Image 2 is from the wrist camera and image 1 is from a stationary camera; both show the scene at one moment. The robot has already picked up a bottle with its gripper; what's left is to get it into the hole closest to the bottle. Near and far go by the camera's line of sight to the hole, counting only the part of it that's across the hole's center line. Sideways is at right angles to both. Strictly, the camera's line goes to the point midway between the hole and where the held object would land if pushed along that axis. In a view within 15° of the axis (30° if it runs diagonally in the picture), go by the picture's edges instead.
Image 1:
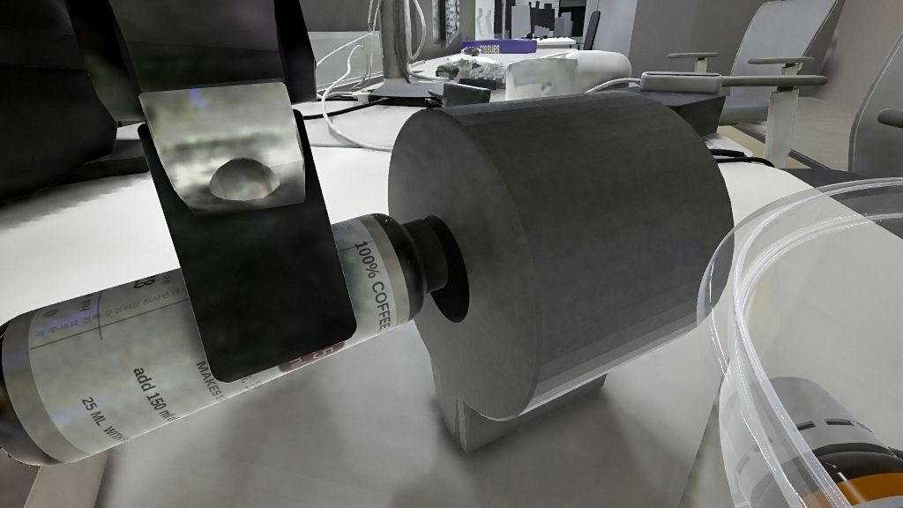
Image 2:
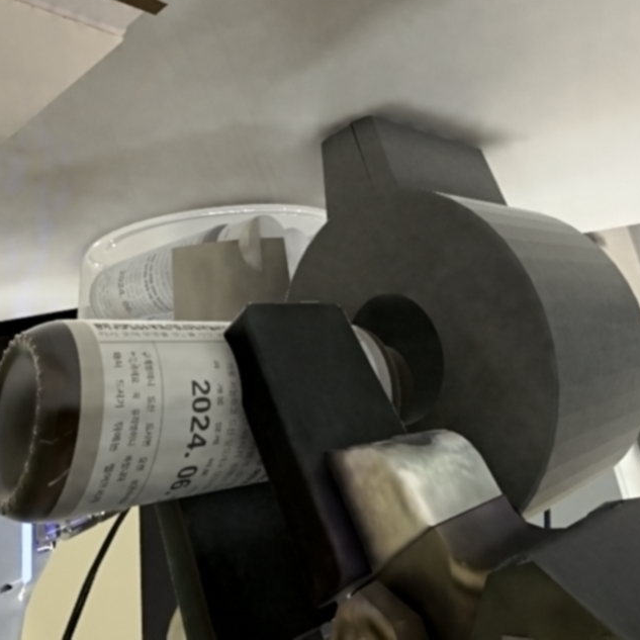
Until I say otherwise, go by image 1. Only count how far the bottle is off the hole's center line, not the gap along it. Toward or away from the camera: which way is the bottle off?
Toward the camera
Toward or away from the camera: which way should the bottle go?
Away from the camera
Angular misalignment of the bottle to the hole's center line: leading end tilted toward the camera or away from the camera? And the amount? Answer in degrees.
Away, 1 deg
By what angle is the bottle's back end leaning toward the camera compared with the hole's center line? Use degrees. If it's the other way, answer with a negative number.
1
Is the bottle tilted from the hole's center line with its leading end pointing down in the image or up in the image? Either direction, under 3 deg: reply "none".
Up
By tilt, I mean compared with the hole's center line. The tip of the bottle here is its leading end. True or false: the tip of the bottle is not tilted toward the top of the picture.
False
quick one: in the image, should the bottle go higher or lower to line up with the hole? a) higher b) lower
b
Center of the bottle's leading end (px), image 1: (429, 253)
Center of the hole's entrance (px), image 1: (441, 269)
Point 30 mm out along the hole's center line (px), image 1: (309, 306)
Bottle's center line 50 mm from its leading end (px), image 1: (172, 344)
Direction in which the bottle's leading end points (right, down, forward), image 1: [0.85, -0.31, 0.42]
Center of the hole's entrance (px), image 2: (391, 357)
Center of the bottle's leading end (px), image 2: (383, 388)
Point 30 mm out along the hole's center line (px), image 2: (284, 371)
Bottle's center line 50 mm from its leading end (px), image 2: (155, 406)
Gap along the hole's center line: 3.3 mm
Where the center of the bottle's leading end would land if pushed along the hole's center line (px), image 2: (393, 386)
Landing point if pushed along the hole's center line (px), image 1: (442, 250)
